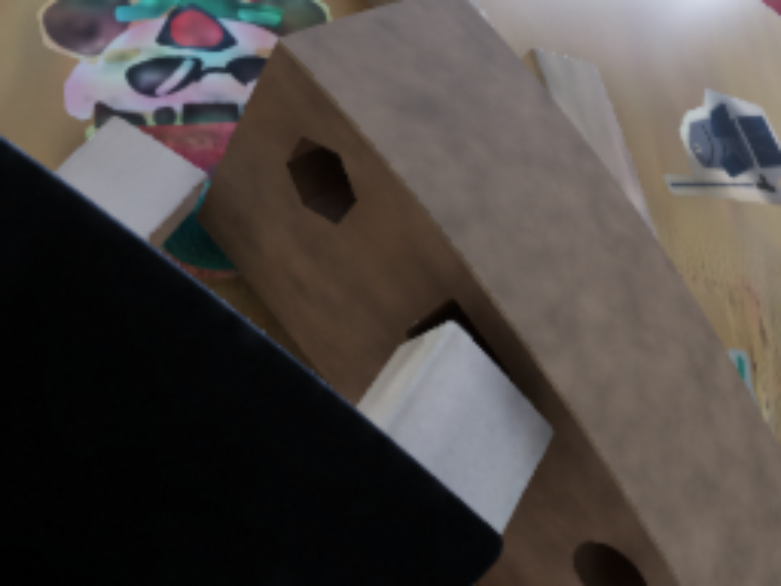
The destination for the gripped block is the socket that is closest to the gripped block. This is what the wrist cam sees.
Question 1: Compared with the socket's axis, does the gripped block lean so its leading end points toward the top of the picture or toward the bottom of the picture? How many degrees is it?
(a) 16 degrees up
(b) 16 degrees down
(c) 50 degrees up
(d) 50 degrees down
a

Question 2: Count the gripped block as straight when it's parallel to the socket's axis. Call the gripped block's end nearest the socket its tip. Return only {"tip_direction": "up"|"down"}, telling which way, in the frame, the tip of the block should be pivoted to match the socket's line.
{"tip_direction": "down"}

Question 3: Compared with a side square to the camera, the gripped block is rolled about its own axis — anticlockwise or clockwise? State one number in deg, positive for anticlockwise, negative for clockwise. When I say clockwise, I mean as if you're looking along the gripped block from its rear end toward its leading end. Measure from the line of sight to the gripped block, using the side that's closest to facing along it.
-26

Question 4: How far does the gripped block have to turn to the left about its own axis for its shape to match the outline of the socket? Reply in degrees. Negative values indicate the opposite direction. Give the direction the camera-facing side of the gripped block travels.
+8

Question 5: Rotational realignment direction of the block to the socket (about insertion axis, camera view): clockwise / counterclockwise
counterclockwise

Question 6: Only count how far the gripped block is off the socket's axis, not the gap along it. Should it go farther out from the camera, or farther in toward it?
Farther out from the camera, 5.1 mm.

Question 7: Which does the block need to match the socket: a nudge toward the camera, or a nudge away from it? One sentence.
It needs a nudge away from the camera.
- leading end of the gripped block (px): (477, 387)
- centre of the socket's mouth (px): (475, 380)
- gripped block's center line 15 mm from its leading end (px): (434, 458)
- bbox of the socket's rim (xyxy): [403, 295, 552, 455]
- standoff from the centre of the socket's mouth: 4.4 mm
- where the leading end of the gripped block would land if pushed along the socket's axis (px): (494, 374)
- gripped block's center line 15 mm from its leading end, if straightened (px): (412, 440)
